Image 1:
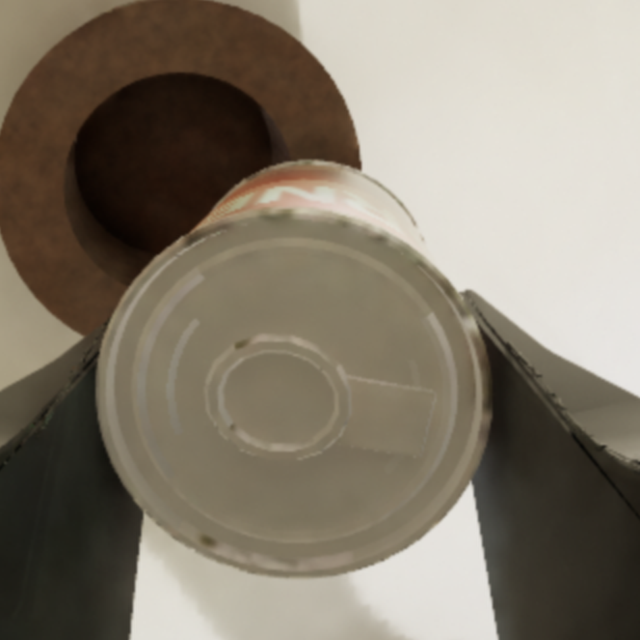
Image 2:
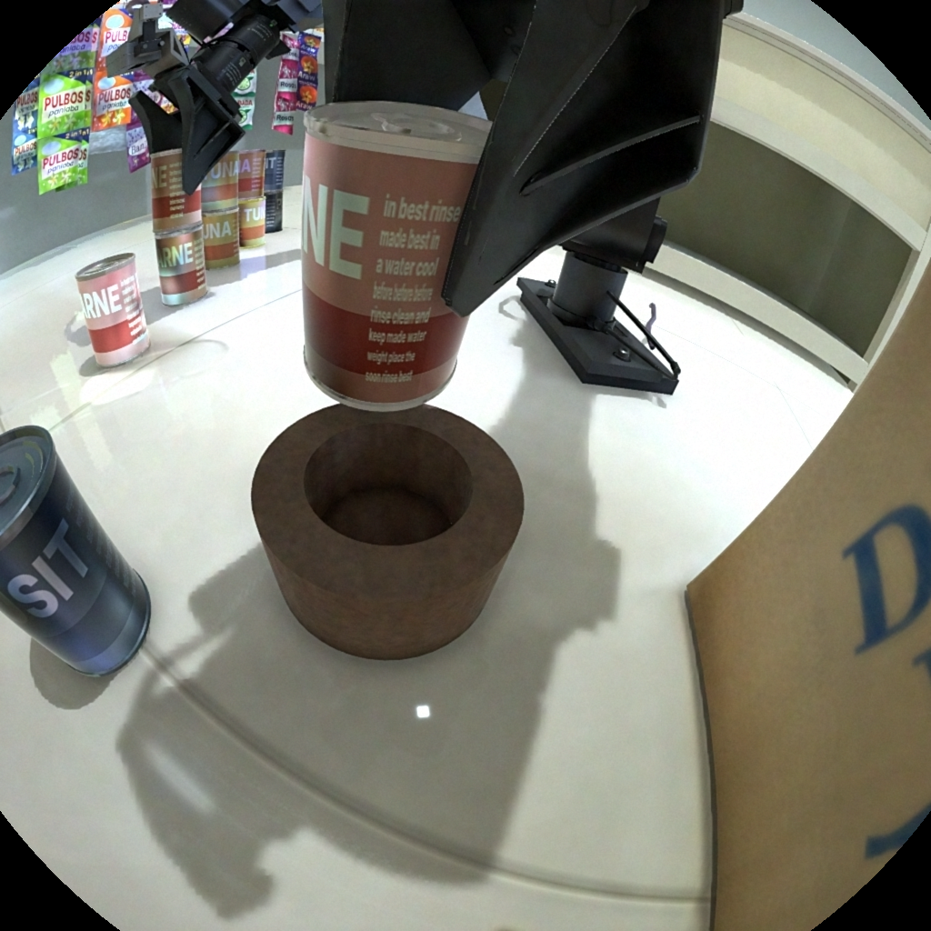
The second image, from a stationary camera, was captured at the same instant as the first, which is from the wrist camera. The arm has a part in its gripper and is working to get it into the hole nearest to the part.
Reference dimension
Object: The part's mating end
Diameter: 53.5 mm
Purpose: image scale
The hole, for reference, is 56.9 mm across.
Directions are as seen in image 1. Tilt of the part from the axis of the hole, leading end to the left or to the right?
right

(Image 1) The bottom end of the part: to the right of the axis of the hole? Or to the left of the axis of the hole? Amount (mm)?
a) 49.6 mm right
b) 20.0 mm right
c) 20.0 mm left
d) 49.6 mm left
b

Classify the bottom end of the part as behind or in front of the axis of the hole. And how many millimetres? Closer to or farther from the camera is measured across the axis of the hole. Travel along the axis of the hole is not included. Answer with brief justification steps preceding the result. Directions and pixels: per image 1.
Image 1: leading end at (310, 280), hole at (179, 188)
Image 2: leading end at (380, 352), hole at (388, 475)
Let g be the gap along the axis, d the offset away from image 1's camera, and s the offset to the right in image 1
s ≈ 20.0 mm
In image 1 it looks 25.8 mm out along the axis: 0.24 g + 0.95 d - 0.2 s = 25.8
In image 2 it looks 42.1 mm out along the axis: 0.71 g + 0.62 d + 0.34 s = 42.1
Solving: g = 28.6 mm, d = 24.1 mm
Answer: 24.1 mm behind

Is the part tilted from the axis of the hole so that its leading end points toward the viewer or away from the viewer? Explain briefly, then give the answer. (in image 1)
Leading end at (310, 280)
50 mm back along its center line: (302, 343)
If it were straight, that would be at (368, 377)
The difference has a component of 53.0 px toward the viewer
At about 5.23 px/mm, that's 53.0 / 5.23 = 10.1 mm
Its back end leans asin(10.1 / 50) = 12° that way, so its leading end points away from the viewer
Answer: away

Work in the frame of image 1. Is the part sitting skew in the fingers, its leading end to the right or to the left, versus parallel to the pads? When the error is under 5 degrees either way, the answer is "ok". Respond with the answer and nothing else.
ok
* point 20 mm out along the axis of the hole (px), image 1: (183, 209)
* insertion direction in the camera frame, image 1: [-0.26, -0.30, 0.92]
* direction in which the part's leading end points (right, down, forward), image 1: [-0.04, -0.17, 0.98]
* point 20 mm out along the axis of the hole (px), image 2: (391, 427)
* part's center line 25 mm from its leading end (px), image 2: (387, 293)
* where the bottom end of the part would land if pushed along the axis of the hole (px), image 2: (376, 418)
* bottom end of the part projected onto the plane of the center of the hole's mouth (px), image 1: (288, 242)
